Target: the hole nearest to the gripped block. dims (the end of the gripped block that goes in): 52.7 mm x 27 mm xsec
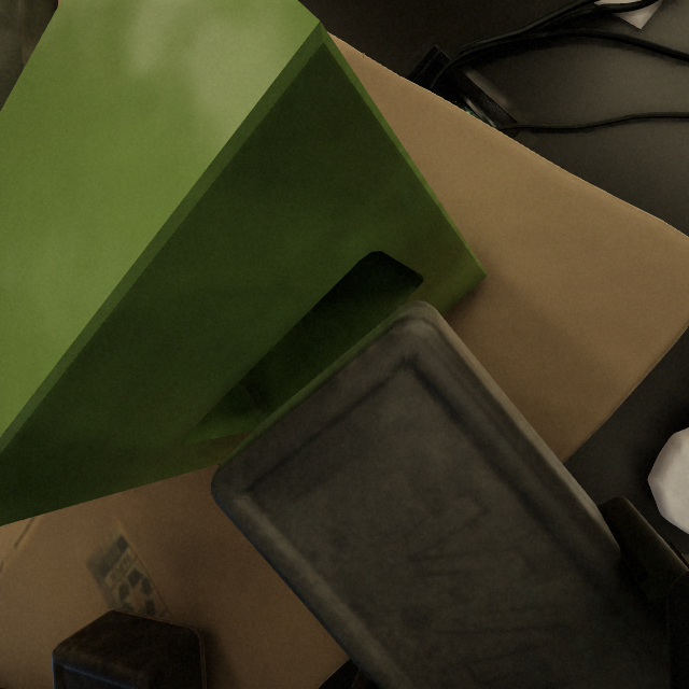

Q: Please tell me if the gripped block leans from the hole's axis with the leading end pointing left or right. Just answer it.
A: left
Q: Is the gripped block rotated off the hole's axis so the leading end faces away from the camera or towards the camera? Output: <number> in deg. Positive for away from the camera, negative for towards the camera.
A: -21
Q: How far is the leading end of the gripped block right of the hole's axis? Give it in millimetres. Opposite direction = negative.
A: -1.0
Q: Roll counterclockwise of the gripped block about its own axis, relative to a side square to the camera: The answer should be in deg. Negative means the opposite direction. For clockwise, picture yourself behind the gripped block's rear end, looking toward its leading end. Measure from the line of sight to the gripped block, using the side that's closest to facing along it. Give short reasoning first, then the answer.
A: Across its leading end, its midline runs from (231, 444) to (412, 299)
Square to the camera, that would run from (218, 459) to (406, 300)
So it's rolled about 21° counterclockwise
So: 21
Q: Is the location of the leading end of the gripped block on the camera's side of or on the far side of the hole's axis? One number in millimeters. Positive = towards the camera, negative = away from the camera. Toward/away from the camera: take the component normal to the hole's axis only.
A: 3.8
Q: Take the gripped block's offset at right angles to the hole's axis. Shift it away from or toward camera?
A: Away
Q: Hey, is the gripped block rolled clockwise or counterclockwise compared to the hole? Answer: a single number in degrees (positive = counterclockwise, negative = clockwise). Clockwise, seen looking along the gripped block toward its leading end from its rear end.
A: -3
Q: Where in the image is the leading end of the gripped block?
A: (315, 377)
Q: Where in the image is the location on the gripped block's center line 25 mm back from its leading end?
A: (395, 473)
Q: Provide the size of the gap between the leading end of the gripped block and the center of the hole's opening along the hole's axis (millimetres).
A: 5.6
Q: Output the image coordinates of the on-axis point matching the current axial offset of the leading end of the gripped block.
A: (322, 379)
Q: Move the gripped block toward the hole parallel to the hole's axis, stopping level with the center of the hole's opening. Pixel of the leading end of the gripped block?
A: (300, 355)
